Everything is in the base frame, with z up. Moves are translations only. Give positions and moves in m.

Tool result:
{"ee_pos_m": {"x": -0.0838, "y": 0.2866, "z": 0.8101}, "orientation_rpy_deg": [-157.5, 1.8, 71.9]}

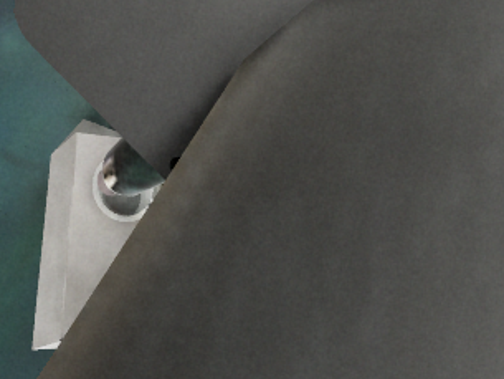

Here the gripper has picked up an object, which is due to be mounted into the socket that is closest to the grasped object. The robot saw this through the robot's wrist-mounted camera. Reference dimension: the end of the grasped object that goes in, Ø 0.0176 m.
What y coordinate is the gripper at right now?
0.2866
